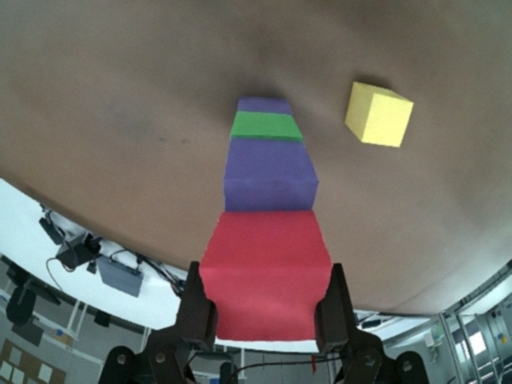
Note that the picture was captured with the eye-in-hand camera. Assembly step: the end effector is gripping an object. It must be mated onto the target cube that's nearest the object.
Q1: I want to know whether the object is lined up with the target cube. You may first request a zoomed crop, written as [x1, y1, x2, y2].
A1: [210, 120, 440, 350]
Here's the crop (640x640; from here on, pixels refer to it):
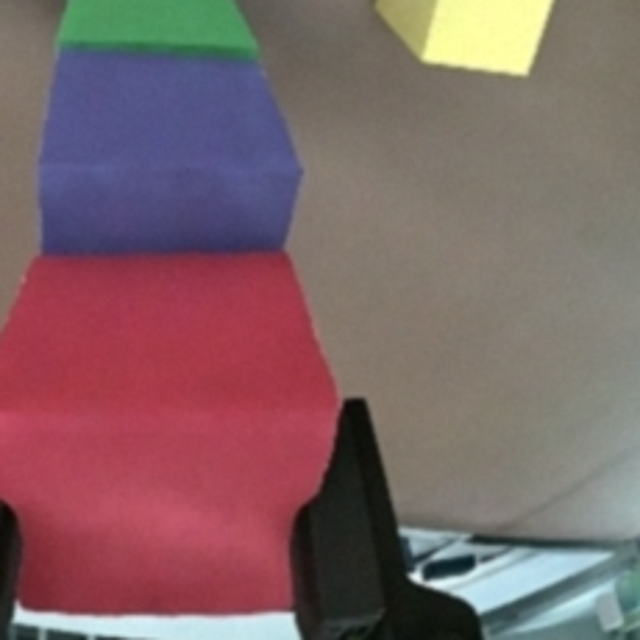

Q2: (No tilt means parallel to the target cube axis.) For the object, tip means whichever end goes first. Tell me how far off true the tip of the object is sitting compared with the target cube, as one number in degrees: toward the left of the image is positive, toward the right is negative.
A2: -3°

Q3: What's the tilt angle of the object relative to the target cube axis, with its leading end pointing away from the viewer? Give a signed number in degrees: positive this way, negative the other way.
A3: 17

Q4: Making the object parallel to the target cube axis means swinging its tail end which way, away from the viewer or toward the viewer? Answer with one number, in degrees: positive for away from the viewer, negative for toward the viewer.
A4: 17

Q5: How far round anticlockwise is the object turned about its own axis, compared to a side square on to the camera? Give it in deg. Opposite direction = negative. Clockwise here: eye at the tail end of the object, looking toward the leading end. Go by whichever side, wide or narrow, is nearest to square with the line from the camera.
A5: 2

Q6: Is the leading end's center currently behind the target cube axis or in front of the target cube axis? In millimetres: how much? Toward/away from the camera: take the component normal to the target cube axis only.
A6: 21 mm behind

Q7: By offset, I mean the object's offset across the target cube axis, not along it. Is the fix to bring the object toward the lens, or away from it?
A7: Toward the lens, 21 mm.

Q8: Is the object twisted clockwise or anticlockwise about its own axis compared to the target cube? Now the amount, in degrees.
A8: 5° anticlockwise

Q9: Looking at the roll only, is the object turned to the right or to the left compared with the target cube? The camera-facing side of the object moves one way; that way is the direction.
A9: Left
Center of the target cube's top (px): (161, 266)
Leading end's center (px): (161, 354)
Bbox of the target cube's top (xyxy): [34, 159, 307, 344]
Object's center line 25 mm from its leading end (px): (159, 419)
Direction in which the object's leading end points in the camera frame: [0.06, -0.38, 0.92]
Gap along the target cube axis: 10 mm
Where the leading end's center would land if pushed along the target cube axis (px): (159, 323)
